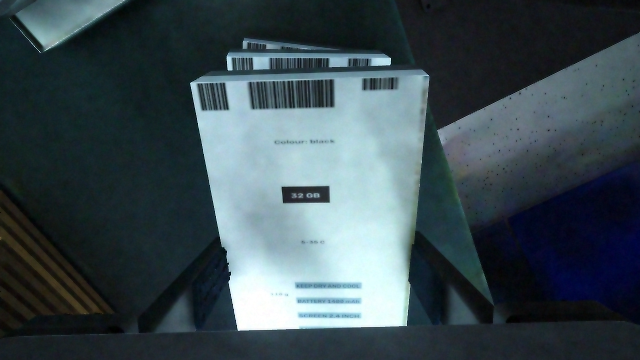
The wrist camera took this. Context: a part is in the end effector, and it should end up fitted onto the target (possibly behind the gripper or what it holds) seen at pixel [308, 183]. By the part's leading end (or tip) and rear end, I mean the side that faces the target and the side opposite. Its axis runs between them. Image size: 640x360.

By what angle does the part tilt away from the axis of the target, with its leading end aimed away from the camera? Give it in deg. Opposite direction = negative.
4.7

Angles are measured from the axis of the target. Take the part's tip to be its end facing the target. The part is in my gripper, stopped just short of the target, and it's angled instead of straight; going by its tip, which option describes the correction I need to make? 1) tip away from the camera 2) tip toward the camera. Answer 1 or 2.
2

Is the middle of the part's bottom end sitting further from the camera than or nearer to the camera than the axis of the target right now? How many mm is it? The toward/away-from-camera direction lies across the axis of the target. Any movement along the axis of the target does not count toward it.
3 mm nearer

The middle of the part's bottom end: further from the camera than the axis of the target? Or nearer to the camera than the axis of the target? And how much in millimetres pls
3 mm nearer

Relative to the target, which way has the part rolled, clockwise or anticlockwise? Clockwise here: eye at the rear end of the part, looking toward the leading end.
Anticlockwise

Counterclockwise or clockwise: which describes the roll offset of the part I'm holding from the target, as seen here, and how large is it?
Counterclockwise, 4.0°.

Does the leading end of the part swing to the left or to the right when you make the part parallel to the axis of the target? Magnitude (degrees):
9.9 degrees left

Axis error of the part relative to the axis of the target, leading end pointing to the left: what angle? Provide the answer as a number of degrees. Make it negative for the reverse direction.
-9.9

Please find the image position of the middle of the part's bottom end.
(319, 221)

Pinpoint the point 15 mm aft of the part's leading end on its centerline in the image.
(317, 238)

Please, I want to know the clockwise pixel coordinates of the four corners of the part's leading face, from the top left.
(210, 70), (416, 64), (396, 328), (253, 326)

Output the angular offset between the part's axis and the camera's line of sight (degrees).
32.8

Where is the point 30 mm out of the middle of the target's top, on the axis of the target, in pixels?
(314, 209)

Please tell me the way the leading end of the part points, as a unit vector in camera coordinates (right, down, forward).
[0.05, -0.44, 0.90]

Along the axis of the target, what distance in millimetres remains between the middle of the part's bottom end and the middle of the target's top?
46 mm

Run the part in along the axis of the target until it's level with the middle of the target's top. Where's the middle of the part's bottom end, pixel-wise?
(309, 178)

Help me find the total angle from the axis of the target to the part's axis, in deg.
10.9
